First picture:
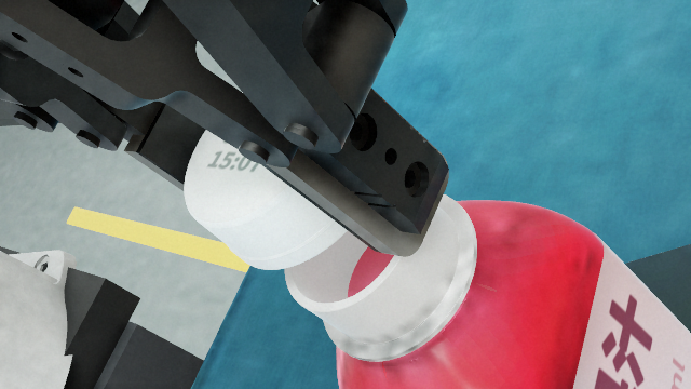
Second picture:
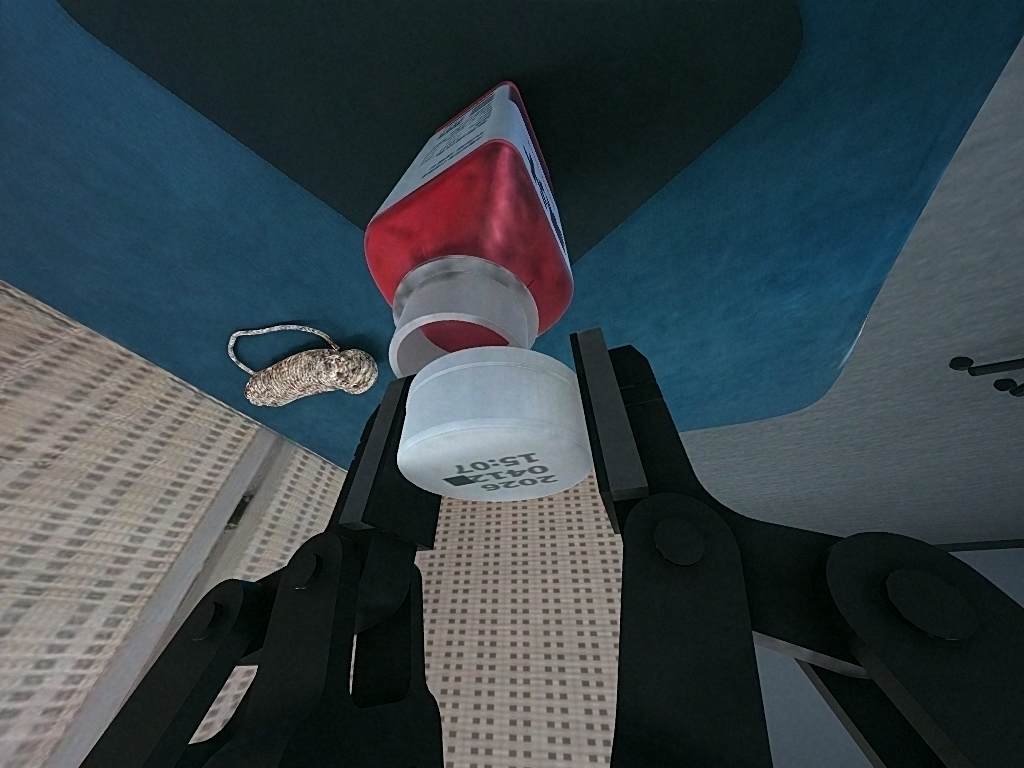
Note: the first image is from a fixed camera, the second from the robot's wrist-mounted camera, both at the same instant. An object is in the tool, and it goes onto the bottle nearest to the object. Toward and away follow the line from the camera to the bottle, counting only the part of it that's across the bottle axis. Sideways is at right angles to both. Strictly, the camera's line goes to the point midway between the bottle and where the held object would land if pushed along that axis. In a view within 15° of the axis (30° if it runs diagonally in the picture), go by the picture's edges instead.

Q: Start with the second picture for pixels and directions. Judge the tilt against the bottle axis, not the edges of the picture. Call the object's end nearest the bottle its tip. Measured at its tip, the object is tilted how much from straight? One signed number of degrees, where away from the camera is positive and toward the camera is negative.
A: -3°
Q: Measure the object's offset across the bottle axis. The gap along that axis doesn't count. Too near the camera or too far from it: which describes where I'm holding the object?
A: Too far from it.
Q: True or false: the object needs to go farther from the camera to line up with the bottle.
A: False
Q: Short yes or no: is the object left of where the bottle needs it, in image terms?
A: No
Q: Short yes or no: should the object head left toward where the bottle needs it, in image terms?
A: Yes
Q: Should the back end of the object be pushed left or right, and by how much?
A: Left, 2°
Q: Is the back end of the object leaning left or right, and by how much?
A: Right, 2°
